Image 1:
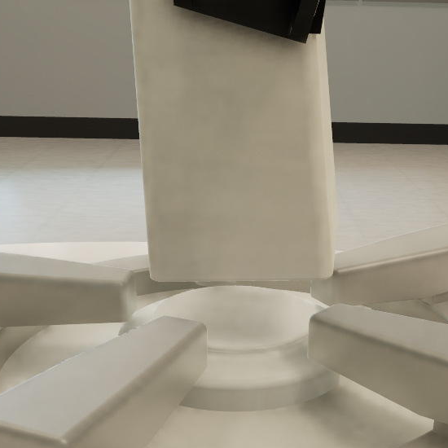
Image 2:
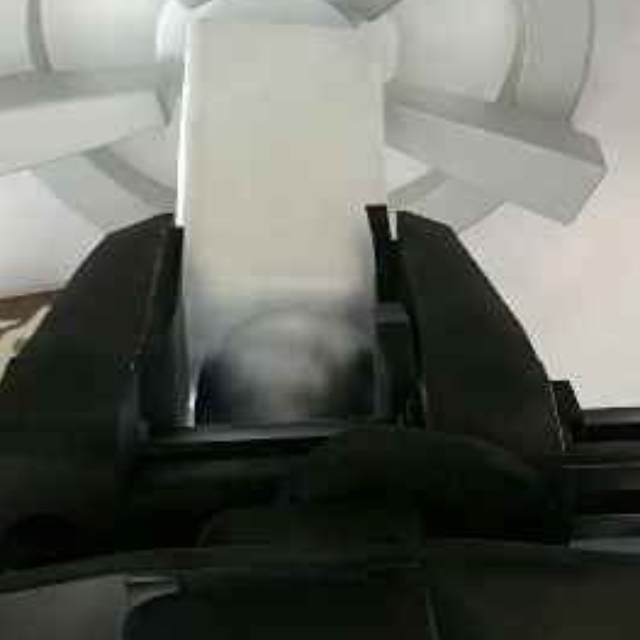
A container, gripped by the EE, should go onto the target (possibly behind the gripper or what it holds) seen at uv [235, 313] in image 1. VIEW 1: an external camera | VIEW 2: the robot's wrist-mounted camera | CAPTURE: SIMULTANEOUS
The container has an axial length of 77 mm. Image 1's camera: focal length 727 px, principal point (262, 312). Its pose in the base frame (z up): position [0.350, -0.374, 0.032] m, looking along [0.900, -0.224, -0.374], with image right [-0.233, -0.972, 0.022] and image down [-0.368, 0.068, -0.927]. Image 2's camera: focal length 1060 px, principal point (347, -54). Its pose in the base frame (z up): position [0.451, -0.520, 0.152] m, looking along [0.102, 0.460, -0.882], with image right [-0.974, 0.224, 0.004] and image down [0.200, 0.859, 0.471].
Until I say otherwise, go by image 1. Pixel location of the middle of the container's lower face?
(251, 249)

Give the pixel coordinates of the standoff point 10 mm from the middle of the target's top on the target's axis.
(236, 268)

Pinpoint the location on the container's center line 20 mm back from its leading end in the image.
(244, 152)

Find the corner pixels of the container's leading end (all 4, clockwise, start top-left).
(187, 223), (338, 220), (332, 281), (147, 283)

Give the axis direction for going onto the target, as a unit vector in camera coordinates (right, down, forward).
[-0.02, 0.93, 0.37]

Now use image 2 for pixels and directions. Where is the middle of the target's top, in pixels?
(276, 65)

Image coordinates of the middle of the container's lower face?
(276, 95)

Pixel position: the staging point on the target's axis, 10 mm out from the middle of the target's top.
(273, 94)

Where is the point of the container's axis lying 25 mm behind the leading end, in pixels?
(276, 192)

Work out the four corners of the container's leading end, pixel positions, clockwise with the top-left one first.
(188, 15), (381, 29), (354, 166), (178, 156)

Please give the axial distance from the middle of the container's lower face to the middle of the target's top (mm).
14.6

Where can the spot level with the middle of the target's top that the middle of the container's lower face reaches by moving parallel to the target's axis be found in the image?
(280, 52)

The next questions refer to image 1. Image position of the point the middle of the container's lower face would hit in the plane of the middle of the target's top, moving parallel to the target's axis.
(250, 314)

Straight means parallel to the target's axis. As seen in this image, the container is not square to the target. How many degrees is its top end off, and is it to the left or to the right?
5 degrees, to the left

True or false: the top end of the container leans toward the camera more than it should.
True

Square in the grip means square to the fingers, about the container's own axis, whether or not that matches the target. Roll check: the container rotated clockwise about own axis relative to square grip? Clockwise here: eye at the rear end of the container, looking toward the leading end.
Yes

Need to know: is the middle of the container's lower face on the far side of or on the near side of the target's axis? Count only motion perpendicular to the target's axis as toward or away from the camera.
Near side

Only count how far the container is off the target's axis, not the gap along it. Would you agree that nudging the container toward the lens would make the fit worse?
Yes

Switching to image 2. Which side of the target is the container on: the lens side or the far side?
the lens side

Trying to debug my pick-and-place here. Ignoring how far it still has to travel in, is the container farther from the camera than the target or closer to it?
Closer
